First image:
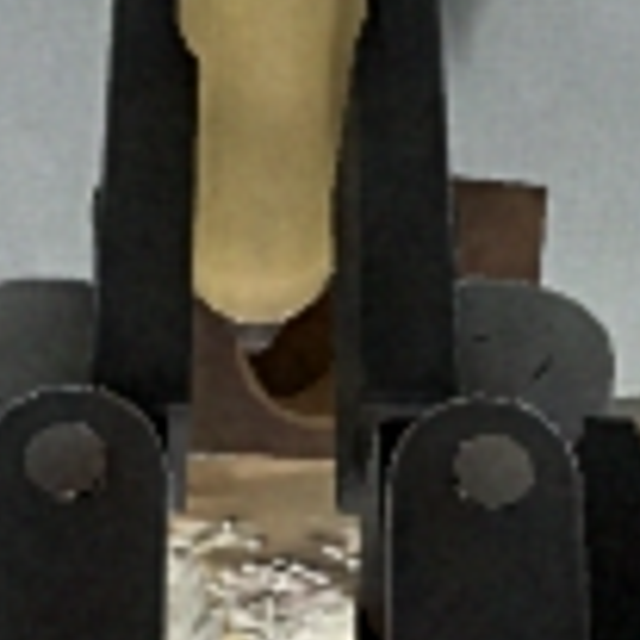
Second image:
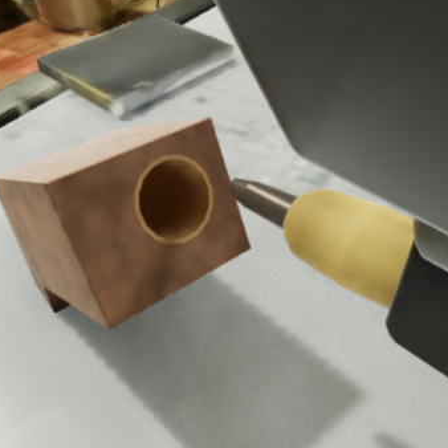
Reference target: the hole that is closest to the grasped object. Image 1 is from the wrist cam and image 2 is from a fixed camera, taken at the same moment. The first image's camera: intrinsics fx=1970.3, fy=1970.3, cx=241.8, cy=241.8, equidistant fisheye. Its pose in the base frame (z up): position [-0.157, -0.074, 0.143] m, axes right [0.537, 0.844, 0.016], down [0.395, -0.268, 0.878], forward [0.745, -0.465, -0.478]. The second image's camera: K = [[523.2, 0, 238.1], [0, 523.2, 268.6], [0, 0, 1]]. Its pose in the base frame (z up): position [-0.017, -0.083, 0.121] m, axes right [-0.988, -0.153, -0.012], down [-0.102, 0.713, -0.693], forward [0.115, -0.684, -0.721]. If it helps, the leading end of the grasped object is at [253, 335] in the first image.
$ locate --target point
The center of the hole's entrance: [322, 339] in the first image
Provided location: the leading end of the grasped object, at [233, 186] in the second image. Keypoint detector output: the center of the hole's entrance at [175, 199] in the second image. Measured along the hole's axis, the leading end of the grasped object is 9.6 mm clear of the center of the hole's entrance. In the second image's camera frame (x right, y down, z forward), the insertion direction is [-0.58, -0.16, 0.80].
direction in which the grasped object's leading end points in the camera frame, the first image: [-0.01, 0.42, 0.91]
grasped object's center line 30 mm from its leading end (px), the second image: [357, 244]
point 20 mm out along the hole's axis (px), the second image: [228, 206]
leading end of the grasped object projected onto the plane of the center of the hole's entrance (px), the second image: [208, 184]
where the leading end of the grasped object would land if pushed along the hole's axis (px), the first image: [242, 333]

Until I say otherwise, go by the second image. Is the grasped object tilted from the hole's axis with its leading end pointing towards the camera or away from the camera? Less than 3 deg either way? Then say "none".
towards

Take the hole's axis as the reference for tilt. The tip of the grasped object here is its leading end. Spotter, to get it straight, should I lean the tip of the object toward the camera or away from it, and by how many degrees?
Away from the camera, 18°

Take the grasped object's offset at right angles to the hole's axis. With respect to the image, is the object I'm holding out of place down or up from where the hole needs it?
up

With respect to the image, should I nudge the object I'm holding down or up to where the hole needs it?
down

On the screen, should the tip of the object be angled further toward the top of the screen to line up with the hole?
No

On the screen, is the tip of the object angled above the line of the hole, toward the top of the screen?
Yes

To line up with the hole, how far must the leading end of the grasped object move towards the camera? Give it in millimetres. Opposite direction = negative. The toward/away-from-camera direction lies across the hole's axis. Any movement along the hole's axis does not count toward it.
7.9

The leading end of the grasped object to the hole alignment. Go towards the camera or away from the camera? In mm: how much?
towards, 7.9 mm

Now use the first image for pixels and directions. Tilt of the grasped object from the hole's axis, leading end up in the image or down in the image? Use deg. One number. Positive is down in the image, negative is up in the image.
23
